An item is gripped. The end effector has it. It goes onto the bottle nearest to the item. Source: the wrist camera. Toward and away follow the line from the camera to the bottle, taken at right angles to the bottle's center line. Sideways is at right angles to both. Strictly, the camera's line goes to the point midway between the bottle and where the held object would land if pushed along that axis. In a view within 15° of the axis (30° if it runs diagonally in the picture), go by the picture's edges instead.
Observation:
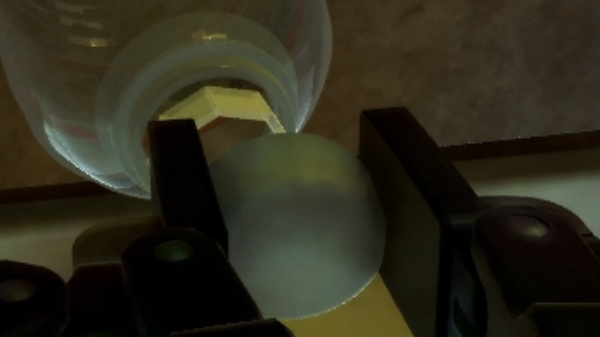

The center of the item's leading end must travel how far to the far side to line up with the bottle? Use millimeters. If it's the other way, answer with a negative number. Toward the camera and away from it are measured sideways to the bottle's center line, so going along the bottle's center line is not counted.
-3
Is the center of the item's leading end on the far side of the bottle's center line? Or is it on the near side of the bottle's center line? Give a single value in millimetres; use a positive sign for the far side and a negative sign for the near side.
3
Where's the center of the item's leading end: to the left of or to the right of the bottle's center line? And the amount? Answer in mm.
right, 5 mm
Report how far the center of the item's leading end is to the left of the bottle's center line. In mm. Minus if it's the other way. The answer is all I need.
-5
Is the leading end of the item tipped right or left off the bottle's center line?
right
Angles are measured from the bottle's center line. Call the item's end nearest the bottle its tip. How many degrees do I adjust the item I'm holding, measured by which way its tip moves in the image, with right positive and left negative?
-7°
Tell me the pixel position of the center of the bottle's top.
x=227, y=168
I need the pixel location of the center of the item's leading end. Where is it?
x=279, y=208
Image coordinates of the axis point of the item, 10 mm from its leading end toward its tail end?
x=292, y=251
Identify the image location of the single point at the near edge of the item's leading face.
x=246, y=139
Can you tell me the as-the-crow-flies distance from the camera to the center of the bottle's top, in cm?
18.2 cm
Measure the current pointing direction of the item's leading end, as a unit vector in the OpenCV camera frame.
[-0.01, -0.52, 0.85]
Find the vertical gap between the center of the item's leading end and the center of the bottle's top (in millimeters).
10 mm
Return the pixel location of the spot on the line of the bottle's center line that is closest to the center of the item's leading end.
x=245, y=206
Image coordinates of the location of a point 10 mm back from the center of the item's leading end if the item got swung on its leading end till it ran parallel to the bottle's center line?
x=300, y=248
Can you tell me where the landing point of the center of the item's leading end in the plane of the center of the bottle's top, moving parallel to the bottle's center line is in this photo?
x=260, y=170
